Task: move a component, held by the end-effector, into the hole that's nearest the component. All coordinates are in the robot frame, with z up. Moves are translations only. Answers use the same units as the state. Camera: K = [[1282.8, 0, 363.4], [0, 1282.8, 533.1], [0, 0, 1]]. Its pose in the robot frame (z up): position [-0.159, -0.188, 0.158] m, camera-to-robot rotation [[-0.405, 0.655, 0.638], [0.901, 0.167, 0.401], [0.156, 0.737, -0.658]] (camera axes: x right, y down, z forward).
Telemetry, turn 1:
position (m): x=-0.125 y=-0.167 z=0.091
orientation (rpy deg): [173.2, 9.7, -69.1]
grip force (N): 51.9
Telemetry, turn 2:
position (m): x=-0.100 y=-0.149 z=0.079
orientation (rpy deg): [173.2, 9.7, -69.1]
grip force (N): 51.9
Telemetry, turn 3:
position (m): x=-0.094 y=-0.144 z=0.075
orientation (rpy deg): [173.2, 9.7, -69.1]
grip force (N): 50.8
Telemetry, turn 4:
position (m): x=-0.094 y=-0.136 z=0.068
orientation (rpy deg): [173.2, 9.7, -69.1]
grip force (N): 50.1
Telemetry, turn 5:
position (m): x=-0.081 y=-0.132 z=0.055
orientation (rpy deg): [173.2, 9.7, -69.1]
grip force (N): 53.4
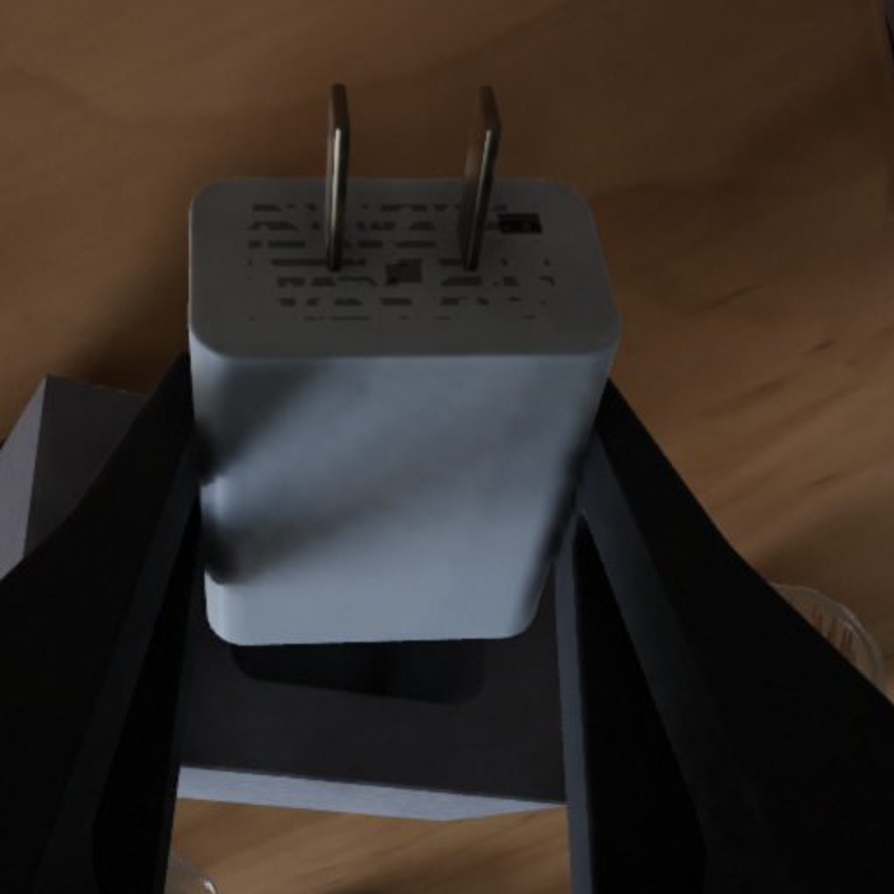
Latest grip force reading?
53.4 N
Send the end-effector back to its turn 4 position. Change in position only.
x=-0.013 y=-0.004 z=0.013
